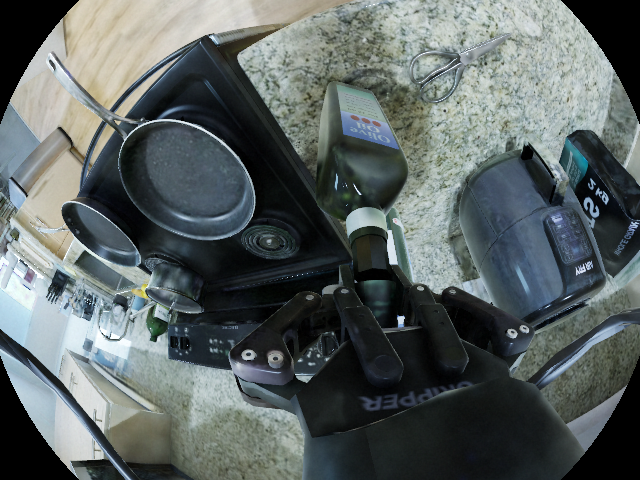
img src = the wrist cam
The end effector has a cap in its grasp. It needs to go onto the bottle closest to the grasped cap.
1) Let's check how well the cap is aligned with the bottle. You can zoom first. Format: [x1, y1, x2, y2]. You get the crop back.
[310, 240, 410, 340]
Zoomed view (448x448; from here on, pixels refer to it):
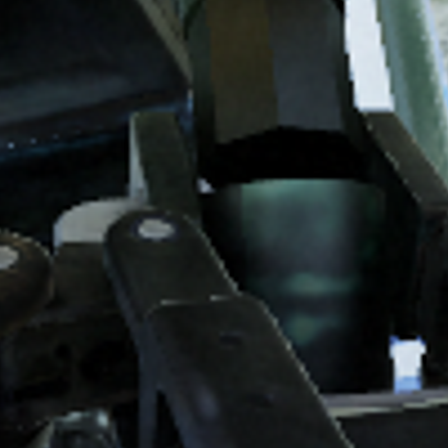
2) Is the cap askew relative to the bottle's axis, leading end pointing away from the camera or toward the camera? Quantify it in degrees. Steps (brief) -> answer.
If it were straight, the cap would be seen about 65° from end-on
It's seen about 78° from end-on
Its rear end leans 78 - 65 = 13° away from the camera, so its leading end points toward the camera
Answer: 13 deg toward
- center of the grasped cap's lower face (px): (281, 203)
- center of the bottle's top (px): (281, 167)
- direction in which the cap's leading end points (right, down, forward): [0.01, -0.92, 0.40]
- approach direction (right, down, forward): [0.02, -0.80, 0.60]
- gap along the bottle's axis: 5.8 mm
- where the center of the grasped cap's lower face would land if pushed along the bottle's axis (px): (277, 168)
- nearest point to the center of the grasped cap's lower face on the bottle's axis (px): (284, 202)
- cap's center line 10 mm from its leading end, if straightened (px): (286, 265)
